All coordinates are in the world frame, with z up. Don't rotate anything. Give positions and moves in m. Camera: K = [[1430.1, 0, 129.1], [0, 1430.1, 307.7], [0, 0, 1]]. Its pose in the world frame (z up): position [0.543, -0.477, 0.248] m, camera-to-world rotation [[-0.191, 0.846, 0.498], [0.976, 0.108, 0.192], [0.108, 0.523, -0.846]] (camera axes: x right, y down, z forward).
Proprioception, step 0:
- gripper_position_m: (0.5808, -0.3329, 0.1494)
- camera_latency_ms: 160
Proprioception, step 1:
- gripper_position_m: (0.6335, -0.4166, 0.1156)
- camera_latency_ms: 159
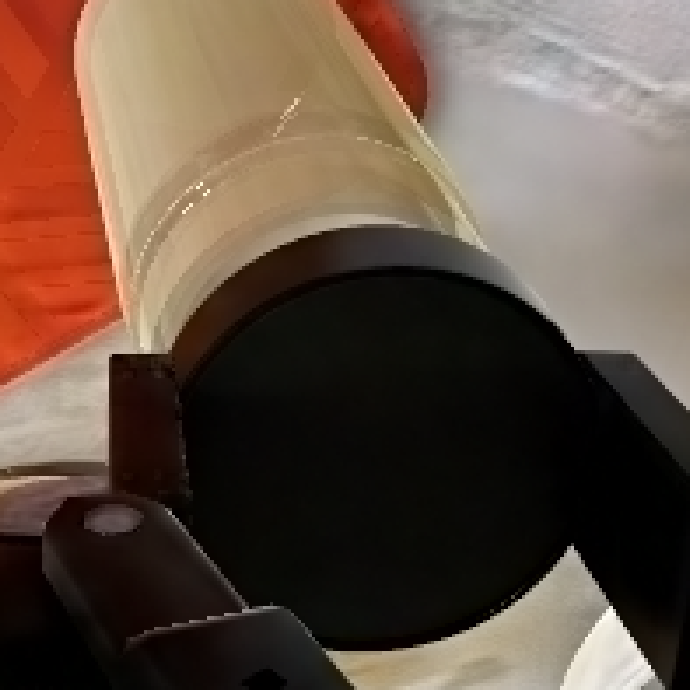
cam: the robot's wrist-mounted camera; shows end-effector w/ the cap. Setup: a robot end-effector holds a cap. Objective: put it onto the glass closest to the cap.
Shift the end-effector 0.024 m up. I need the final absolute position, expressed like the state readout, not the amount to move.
(0.6335, -0.4166, 0.1396)
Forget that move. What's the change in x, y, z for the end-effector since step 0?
(0.0527, -0.0837, -0.0338)
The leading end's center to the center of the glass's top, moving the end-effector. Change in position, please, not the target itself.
(-0.0028, -0.0024, -0.0093)
